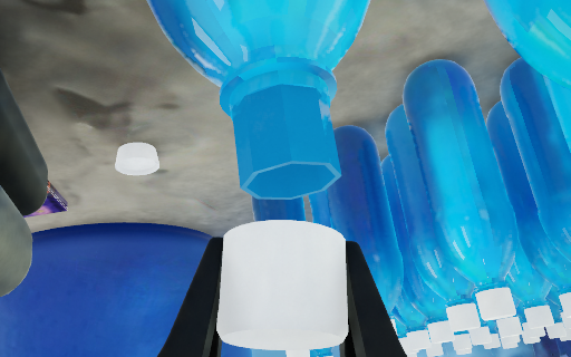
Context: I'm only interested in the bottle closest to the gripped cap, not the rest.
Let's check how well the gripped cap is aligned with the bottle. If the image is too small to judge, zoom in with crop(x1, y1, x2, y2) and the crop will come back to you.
crop(160, 90, 420, 350)
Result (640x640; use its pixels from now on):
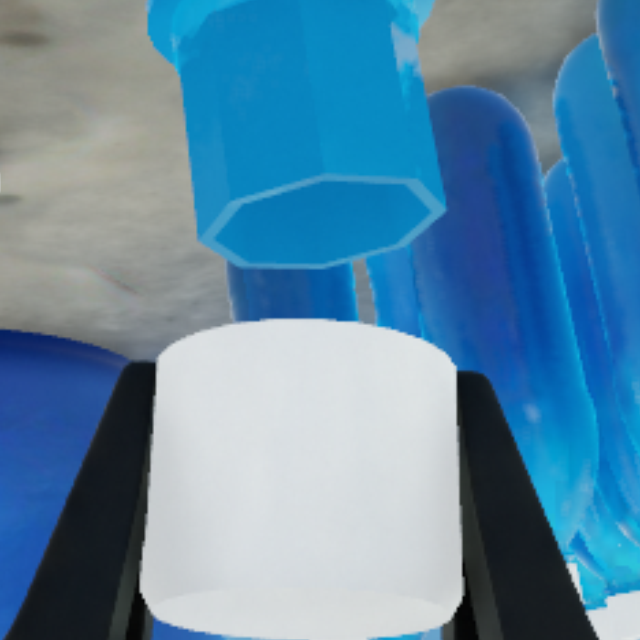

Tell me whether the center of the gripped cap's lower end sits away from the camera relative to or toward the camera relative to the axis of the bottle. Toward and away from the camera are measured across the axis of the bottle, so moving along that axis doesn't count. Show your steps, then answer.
Leading end at (305, 375), bottle at (323, 225)
Gap along the axis ≈ 13.4 mm
Pushed straight on, it lands at (289, 253)
Its miss has a component of 22.7 px away from the camera
Scale that way ≈ 3.49 px/mm
Offset = 22.7 / 3.49 = 6.5 mm
=> Away

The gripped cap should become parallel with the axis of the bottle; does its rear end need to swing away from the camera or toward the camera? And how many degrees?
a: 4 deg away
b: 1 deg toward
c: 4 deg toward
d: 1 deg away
a

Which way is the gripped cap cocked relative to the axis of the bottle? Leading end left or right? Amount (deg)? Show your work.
Leading end at (305, 375)
20 mm back along its center line: (302, 573)
If it were straight, that would be at (332, 573)
The difference has a component of 29.9 px left
At about 10.35 px/mm, that's 29.9 / 10.35 = 2.9 mm
Its rear end leans asin(2.9 / 20) = 8° that way, so its leading end points right
=> Right, 8 deg

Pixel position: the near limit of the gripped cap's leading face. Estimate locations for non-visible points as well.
(297, 318)

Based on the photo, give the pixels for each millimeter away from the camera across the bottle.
3.6

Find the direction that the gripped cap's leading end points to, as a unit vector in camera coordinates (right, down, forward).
[0.02, -0.90, 0.44]

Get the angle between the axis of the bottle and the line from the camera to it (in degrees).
68 deg
